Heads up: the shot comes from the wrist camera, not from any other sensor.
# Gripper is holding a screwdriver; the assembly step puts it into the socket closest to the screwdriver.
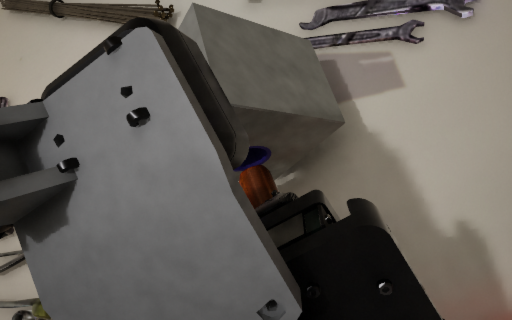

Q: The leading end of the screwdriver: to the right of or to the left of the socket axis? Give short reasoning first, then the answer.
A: Leading end at (252, 172), socket at (246, 159)
Gap along the axis ≈ 6.2 mm
Pushed straight in, it lands at (249, 162)
Its miss has a component of 2.3 px to the right
Scale that way ≈ 1.89 px/mm
Offset = 2.3 / 1.89 = 1.2 mm
Final answer: Right
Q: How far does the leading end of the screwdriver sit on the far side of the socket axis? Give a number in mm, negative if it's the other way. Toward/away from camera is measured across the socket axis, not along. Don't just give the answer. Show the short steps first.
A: Leading end at (252, 172), socket at (246, 159)
Gap along the axis ≈ 6.2 mm
Pushed straight in, it lands at (249, 162)
Its miss has a component of 3.4 px further from the camera
Scale that way ≈ 0.81 px/mm
Offset = 3.4 / 0.81 = 4.2 mm
Final answer: +4.2
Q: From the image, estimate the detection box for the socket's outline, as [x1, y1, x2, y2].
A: [224, 147, 267, 169]
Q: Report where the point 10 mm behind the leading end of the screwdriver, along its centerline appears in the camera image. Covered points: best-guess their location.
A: (259, 188)
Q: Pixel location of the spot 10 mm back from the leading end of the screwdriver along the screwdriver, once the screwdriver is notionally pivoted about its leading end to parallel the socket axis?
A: (257, 189)
